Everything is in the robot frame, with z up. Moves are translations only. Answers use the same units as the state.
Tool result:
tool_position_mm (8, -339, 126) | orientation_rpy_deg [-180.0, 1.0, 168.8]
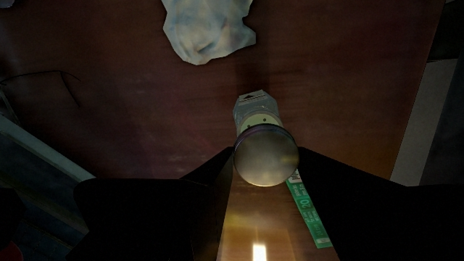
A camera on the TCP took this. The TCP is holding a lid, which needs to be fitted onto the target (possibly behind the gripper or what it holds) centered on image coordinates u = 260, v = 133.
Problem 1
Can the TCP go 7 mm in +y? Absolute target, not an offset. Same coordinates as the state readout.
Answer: (8, -332, 126)
